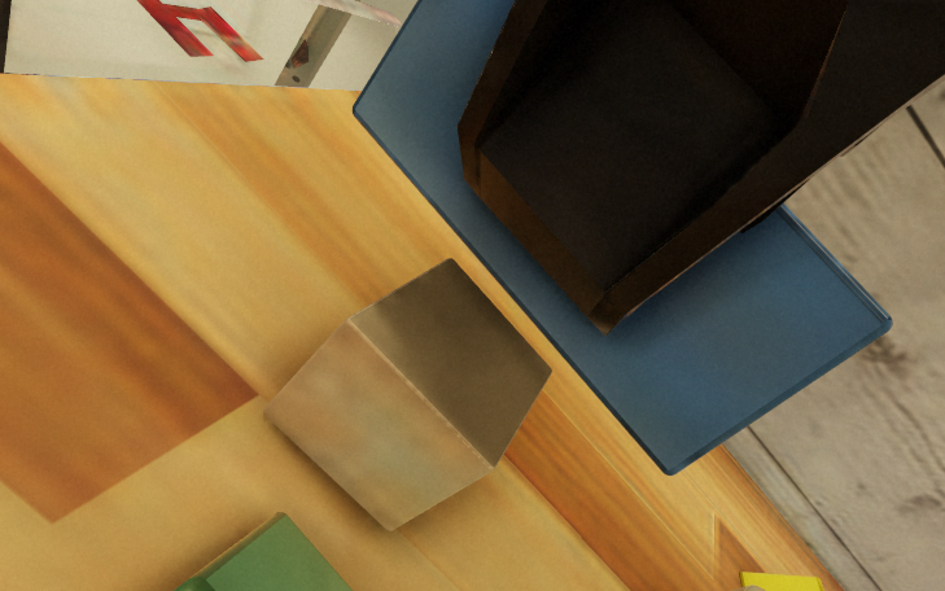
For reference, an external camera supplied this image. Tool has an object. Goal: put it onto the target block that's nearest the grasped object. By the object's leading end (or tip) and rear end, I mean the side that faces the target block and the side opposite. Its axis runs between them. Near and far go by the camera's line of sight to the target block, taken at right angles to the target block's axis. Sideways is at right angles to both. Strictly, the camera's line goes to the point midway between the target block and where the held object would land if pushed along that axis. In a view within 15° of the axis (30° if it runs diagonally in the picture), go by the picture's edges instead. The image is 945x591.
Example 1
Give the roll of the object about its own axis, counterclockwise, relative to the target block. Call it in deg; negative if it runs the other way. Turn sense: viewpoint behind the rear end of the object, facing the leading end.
-13

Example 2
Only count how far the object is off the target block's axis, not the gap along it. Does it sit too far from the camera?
Yes.

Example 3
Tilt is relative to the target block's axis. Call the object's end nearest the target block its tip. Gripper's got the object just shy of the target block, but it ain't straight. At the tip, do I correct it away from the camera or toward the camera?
Away

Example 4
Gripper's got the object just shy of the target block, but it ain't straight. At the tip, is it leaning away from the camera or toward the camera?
Toward

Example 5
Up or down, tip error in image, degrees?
Down 6°

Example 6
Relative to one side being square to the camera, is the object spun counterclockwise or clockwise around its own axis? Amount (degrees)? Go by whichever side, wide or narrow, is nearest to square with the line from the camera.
12° clockwise

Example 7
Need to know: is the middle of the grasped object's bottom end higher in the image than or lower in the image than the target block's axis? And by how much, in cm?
0.11 cm higher

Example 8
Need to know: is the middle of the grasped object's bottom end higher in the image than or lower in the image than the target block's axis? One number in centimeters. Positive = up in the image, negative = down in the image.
0.11

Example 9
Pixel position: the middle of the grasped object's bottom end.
(544, 279)

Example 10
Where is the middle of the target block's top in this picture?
(471, 348)

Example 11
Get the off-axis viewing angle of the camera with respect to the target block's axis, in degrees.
51

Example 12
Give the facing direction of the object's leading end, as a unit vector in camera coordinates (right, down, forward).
[-0.68, 0.63, 0.38]

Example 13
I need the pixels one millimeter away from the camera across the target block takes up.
3.8

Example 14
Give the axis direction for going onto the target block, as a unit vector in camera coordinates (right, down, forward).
[-0.71, 0.51, 0.48]

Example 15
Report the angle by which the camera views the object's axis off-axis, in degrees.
71

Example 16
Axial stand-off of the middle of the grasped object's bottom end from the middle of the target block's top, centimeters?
1.80 cm

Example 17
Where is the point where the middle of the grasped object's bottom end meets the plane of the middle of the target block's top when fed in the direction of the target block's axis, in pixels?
(470, 340)
